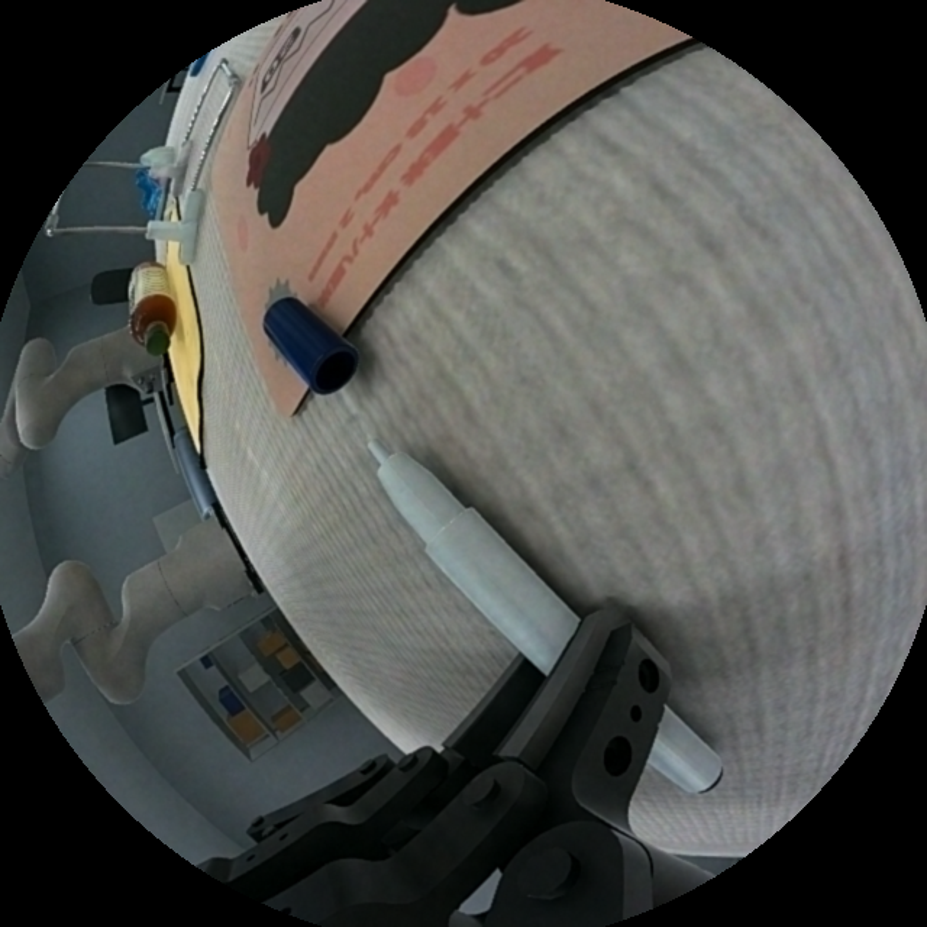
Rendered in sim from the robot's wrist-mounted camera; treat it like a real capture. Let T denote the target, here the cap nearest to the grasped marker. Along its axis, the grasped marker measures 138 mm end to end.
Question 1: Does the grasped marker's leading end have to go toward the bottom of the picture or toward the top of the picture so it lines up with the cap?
Up

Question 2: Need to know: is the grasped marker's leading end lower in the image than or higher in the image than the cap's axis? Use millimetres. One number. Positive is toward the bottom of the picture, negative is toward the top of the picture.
5.5

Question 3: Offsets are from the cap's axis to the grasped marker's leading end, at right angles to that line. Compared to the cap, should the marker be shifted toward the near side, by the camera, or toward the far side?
Toward the near side, 4.5 mm.

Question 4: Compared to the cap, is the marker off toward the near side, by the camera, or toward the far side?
Toward the far side, 4.5 mm.

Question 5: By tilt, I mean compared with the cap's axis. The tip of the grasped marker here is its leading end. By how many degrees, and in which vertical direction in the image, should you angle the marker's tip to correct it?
3° down
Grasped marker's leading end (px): (372, 442)
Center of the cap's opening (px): (335, 371)
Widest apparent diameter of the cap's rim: 47 px
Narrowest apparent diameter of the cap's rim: 29 px
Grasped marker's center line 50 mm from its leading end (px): (524, 608)
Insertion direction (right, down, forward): [-0.71, -0.67, 0.22]
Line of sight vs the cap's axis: 51°
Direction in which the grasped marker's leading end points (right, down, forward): [-0.67, -0.71, 0.21]
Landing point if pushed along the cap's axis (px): (327, 394)
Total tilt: 3°
